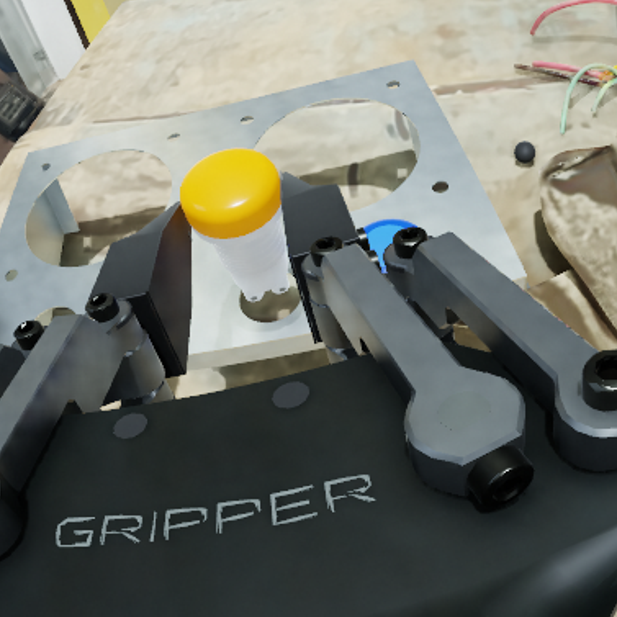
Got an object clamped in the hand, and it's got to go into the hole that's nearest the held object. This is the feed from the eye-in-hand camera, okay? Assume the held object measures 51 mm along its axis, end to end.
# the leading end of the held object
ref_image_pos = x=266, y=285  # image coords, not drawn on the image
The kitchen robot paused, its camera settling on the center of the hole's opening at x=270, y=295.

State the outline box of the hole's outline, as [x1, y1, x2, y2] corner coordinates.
[238, 269, 302, 322]
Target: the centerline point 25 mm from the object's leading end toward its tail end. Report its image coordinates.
x=247, y=236
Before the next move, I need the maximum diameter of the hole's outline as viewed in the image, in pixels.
65
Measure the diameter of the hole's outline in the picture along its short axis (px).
51
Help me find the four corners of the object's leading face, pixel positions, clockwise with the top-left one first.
x=242, y=278, x=282, y=265, x=291, y=292, x=249, y=305
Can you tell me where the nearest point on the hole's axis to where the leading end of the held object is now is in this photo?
x=264, y=281
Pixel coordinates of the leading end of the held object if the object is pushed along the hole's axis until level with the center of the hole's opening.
x=271, y=299
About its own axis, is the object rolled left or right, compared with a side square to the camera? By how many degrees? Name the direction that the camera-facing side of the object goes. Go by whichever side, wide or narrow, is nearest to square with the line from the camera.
4 degrees left
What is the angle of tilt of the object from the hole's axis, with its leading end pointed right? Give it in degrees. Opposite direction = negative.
-1
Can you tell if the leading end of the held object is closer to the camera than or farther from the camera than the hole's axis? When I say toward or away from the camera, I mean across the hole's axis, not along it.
closer
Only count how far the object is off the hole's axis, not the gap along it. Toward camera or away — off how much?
2 mm toward the camera.
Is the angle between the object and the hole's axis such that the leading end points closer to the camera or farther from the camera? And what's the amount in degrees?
1 degree farther
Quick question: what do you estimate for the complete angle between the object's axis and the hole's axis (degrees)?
1
